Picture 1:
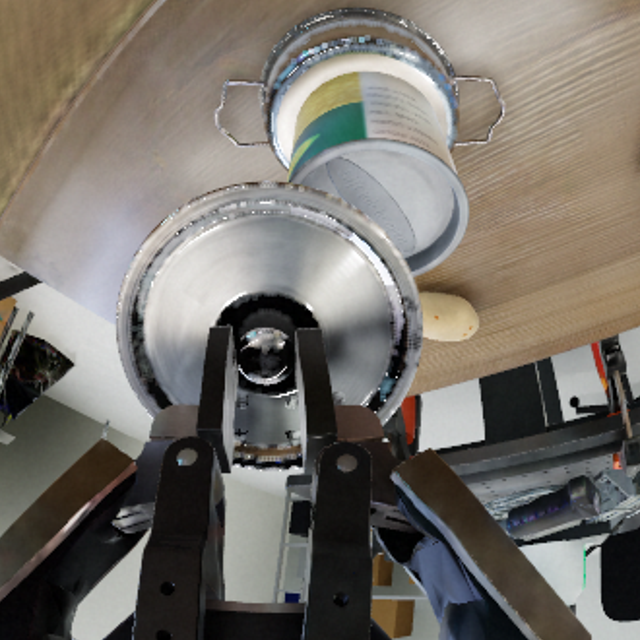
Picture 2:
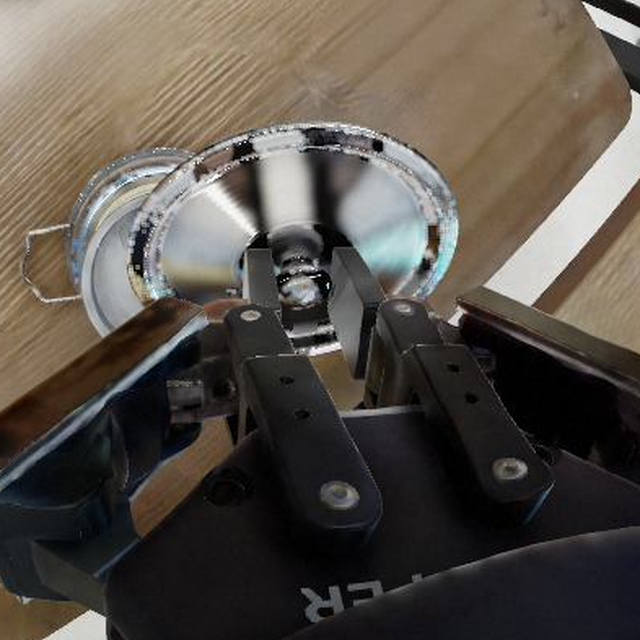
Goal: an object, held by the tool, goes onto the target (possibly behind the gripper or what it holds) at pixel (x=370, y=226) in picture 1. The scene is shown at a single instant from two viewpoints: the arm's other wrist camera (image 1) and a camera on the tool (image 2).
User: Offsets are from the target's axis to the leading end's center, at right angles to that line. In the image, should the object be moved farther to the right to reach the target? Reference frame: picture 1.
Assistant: Yes
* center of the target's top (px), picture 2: (176, 277)
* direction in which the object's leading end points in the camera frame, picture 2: [-0.03, -0.70, 0.71]
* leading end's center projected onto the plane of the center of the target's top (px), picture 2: (263, 236)
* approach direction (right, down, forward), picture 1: [0.14, -0.83, 0.54]
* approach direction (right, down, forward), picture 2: [-0.13, -0.14, 0.98]
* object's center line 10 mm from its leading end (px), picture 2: (299, 282)
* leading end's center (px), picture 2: (294, 256)
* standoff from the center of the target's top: 41 mm
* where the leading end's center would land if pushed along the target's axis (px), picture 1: (281, 247)
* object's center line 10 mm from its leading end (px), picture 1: (266, 353)
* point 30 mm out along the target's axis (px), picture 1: (373, 294)
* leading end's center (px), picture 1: (268, 341)

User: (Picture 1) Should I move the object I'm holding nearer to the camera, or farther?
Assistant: I should move it nearer.

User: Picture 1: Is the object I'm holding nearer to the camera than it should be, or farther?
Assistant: It's farther than it should be.
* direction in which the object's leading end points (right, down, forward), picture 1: [0.08, -0.35, 0.93]

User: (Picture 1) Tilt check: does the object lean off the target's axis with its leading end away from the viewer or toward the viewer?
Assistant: away

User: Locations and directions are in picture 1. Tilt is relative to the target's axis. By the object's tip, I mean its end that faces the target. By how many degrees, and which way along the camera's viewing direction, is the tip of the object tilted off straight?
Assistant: 36° away from the camera

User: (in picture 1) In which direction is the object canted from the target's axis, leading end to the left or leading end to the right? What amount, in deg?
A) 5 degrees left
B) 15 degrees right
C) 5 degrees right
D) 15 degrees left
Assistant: A

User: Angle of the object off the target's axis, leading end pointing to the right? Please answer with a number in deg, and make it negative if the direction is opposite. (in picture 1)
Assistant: -5
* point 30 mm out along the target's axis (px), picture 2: (185, 297)

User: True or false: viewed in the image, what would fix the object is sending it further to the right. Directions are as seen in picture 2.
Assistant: False

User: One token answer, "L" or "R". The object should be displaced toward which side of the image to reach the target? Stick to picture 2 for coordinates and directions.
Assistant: L
